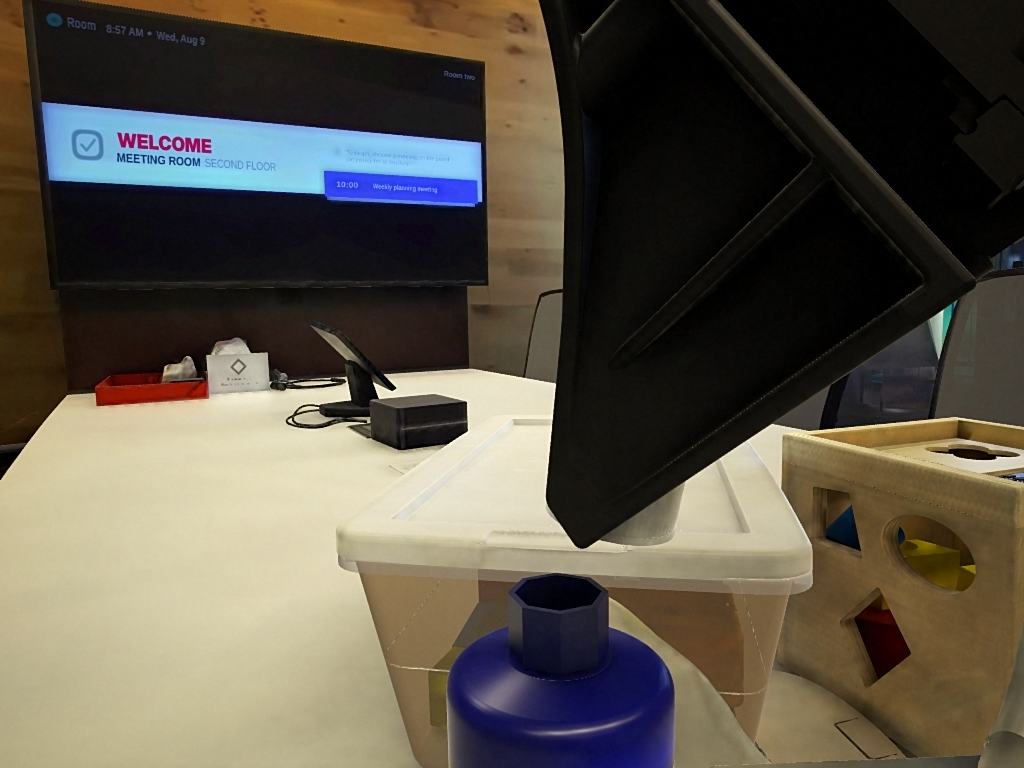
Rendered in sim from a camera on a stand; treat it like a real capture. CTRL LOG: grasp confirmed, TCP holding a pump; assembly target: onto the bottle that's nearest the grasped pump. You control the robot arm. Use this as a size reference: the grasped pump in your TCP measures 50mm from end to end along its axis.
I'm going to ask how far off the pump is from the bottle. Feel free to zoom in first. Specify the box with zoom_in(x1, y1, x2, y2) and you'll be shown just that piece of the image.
zoom_in(420, 370, 730, 680)
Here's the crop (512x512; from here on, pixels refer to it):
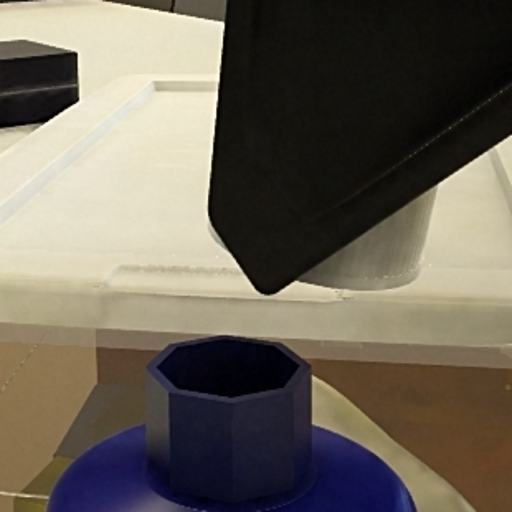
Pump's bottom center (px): (313, 244)
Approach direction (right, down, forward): [0.02, 0.99, 0.11]
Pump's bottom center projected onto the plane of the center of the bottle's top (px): (313, 375)

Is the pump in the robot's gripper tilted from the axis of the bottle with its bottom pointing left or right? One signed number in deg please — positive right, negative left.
-11

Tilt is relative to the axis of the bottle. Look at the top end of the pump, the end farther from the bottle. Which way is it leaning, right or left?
Right

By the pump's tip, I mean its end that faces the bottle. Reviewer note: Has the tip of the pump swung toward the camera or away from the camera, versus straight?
The tip has swung 3° away from the camera.

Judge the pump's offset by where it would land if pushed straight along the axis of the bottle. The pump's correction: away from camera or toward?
Away from the camera.

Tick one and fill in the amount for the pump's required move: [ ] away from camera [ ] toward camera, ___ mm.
Away from camera, 2 mm
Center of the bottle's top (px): (227, 366)

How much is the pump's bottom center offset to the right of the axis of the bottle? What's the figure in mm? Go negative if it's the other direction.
11

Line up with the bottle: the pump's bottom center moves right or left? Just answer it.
Left
